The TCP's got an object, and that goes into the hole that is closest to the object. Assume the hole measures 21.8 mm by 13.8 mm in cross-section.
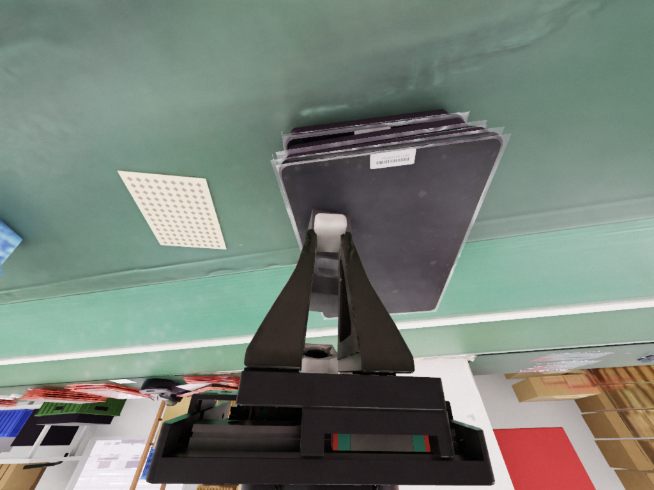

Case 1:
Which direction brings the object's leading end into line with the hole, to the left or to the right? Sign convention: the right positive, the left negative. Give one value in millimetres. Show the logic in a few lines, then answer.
Leading end at (326, 247), hole at (332, 267)
Gap along the axis ≈ 16.1 mm
Pushed straight in, it lands at (321, 262)
Its miss has a component of 12.0 px to the left
Scale that way ≈ 1.46 px/mm
Offset = 12.0 / 1.46 = 8.2 mm
Answer: +8.2
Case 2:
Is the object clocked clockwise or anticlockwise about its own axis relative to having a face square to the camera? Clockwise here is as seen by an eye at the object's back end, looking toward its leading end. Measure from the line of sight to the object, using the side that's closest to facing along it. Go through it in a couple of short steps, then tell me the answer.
Across its leading end, its midline runs from (313, 247) to (340, 248)
Square to the camera, that would run from (313, 245) to (340, 249)
So it's rolled about 8° anticlockwise
Answer: Anticlockwise
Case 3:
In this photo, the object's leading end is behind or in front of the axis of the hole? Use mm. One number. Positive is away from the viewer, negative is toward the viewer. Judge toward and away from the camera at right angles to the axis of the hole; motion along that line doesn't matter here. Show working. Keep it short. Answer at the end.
Leading end at (326, 247), hole at (332, 267)
Gap along the axis ≈ 16.1 mm
Pushed straight in, it lands at (321, 262)
Its miss has a component of 0.1 px away from the viewer
Scale that way ≈ 1.15 px/mm
Offset = 0.1 / 1.15 = 0.1 mm
Answer: +0.1
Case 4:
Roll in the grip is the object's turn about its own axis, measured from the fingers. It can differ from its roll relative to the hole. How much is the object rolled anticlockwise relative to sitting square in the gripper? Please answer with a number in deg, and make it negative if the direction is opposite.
+3
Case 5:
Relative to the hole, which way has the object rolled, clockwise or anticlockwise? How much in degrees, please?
2° anticlockwise
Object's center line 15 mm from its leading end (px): (329, 231)
